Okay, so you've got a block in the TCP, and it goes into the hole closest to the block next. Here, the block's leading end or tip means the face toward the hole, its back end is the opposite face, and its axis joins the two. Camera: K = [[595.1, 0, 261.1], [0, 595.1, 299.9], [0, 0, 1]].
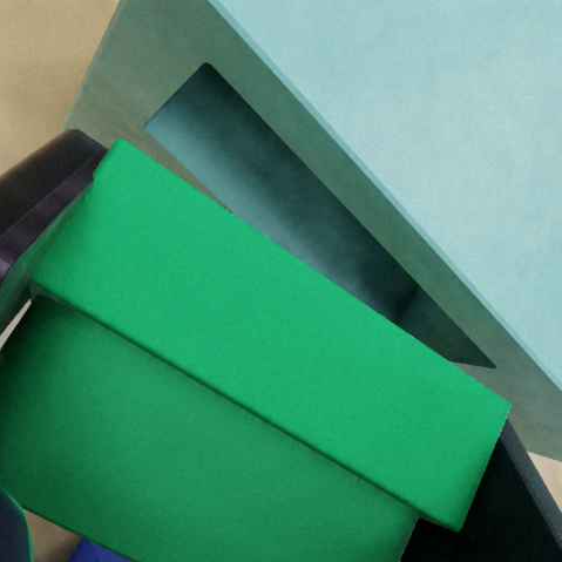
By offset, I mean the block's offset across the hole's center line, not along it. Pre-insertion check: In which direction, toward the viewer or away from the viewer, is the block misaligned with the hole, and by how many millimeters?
Toward the viewer, 10.2 mm

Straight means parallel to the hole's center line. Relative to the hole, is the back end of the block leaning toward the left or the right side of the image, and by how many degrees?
Toward the right side, 7.6 degrees

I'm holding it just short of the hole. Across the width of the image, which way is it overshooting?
To the right.
